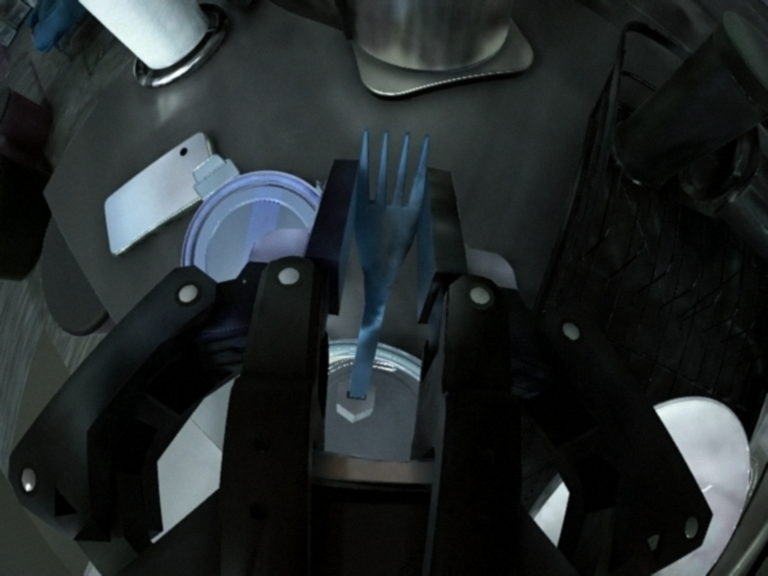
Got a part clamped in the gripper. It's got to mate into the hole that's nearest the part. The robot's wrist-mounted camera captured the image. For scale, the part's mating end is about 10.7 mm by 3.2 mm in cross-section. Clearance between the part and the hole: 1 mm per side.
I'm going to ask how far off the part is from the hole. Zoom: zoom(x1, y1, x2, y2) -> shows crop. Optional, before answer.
zoom(300, 350, 400, 450)
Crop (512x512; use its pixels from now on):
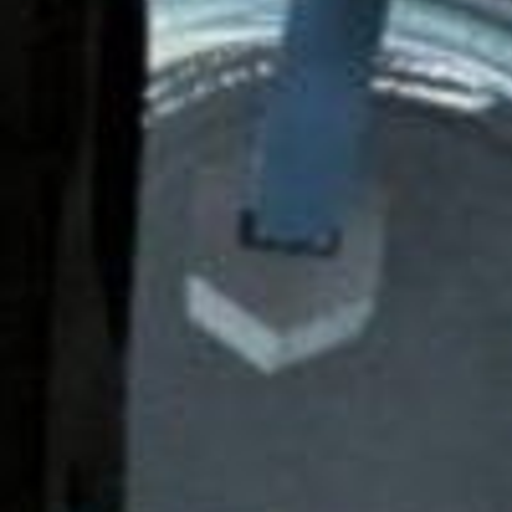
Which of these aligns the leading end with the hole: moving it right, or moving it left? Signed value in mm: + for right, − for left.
0.2
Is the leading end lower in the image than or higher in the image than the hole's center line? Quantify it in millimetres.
Lower, 3.8 mm
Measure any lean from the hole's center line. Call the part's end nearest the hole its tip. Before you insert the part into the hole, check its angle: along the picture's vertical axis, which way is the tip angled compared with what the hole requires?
Down
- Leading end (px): (293, 236)
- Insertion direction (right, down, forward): [-0.12, 0.49, 0.86]
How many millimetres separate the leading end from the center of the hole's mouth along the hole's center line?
Unclear when looking along the axis: about 0 to 21 mm. A side view would help.
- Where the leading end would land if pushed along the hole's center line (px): (287, 259)
